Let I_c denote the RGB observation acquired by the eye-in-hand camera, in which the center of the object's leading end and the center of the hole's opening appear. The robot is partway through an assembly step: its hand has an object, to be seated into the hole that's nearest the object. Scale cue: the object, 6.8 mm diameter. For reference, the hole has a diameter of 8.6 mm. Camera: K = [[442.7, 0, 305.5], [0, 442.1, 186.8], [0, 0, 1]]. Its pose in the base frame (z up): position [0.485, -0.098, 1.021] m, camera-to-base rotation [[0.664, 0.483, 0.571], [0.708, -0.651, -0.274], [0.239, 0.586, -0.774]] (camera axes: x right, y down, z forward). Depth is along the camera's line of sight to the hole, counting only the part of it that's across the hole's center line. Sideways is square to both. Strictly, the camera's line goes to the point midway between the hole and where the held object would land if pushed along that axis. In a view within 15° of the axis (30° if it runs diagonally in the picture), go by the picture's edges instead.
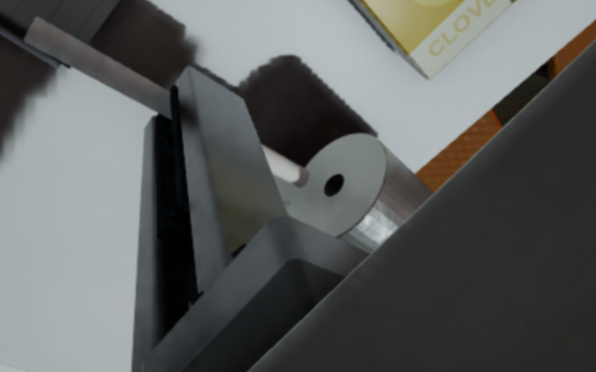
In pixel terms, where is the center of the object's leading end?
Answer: (303, 179)
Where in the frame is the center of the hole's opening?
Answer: (333, 185)
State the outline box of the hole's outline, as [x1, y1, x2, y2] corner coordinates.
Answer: [323, 173, 344, 196]
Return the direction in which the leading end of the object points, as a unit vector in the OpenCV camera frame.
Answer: [0.73, 0.39, 0.55]
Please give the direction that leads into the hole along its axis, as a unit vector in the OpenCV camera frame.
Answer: [0.66, 0.48, 0.57]
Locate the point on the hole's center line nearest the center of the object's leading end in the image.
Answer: (324, 177)
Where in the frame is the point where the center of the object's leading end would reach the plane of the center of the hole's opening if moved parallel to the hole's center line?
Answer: (313, 186)
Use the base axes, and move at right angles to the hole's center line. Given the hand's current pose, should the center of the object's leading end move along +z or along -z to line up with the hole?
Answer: +z
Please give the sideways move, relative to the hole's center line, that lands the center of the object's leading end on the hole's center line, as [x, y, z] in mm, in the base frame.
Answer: [0.0, 7.1, 7.4]
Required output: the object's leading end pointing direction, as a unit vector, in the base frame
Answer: [0.99, 0.11, -0.02]
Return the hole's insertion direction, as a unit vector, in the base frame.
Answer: [1.00, 0.00, 0.00]
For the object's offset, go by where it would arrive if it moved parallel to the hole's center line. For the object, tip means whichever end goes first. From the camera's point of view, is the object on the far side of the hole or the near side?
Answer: The far side
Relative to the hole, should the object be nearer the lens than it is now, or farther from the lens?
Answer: Nearer
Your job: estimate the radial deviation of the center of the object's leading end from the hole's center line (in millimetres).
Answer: 10.3 mm
